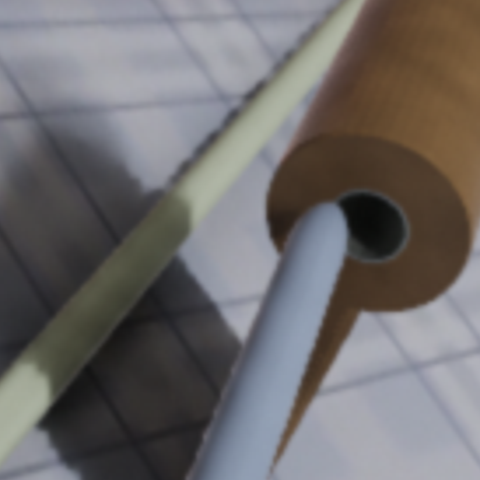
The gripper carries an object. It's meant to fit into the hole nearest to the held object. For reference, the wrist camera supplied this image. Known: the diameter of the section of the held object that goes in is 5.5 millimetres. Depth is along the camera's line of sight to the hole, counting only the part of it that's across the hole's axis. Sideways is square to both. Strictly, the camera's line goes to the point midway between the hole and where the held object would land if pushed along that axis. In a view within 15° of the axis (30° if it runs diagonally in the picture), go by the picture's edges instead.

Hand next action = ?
Swing the object's rear end 2° to the left, pivoting on its leading end. Move the object 4 mm to the right and 2 mm further from the camera. Then guide it straight in.
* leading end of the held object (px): [331, 208]
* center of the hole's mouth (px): [367, 226]
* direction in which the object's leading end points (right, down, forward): [0.16, -0.60, 0.78]
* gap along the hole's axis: 2 mm
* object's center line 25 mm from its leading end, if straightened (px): [255, 371]
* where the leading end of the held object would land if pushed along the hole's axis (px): [336, 196]
